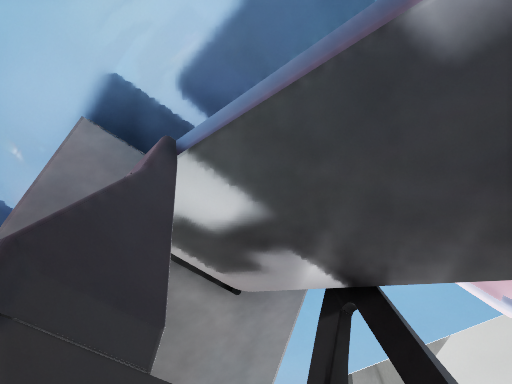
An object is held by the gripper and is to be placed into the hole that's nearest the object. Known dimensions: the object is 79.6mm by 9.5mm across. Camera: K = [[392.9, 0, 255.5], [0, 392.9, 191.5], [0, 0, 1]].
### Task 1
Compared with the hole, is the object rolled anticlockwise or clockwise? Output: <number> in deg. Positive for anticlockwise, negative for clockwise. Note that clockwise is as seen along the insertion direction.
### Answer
1

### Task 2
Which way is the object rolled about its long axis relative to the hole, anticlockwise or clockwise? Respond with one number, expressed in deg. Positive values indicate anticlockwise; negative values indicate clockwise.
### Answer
1

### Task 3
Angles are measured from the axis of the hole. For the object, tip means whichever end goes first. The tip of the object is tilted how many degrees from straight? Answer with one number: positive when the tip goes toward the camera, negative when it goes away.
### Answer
+10°

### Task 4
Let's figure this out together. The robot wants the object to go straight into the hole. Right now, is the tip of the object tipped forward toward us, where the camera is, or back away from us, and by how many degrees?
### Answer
Forward toward us, 10 degrees.

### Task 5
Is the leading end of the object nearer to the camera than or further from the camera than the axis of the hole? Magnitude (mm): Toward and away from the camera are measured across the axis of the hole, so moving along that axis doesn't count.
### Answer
0 mm

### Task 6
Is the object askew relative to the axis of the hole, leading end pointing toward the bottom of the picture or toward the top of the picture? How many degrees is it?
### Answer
Down, 1 deg
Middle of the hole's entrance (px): (173, 247)
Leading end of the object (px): (177, 246)
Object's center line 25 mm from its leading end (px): (206, 238)
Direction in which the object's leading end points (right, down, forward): [-0.61, 0.22, 0.76]
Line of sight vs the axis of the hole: 17 deg
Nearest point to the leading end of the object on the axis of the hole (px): (177, 246)
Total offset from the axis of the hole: 0 mm
